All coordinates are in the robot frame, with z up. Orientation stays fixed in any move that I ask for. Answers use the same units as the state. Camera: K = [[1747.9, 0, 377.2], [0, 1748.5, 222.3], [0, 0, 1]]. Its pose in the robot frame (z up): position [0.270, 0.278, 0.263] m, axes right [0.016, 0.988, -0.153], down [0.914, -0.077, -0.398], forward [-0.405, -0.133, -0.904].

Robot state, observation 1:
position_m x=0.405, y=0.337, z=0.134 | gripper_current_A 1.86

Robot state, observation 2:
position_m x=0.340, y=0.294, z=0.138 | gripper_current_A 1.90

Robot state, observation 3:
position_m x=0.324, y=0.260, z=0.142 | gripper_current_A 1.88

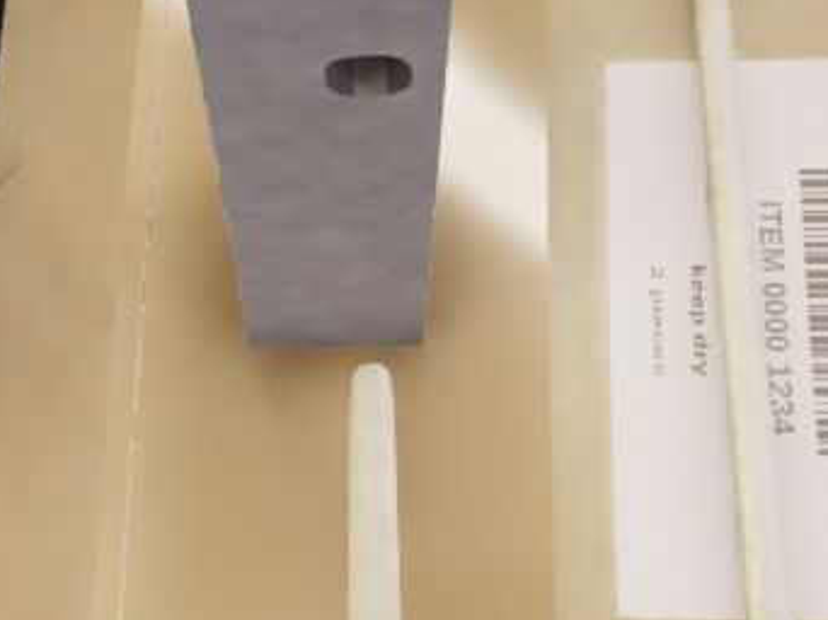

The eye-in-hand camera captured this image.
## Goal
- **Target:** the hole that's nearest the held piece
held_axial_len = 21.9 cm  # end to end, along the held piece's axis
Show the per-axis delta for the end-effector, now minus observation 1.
x=-0.081, y=-0.077, z=0.008

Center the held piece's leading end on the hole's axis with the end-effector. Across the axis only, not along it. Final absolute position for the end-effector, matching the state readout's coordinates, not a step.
x=0.324, y=0.260, z=0.140
